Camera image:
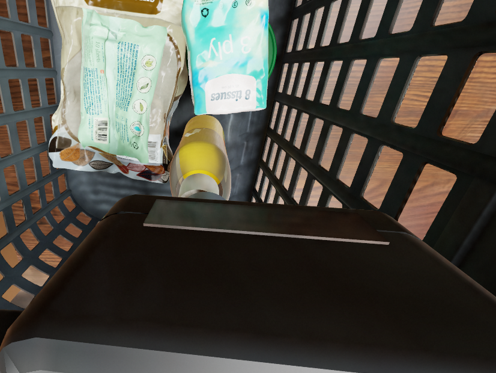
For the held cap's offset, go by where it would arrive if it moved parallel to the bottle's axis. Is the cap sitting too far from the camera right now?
Yes
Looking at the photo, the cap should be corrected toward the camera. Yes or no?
Yes
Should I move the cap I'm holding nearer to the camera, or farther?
I should move it nearer.
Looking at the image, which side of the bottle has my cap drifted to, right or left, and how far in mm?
Right, 5.0 mm
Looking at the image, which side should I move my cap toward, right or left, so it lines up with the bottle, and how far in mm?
Left, 5.0 mm
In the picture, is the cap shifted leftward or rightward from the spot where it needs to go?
It's shifted rightward.
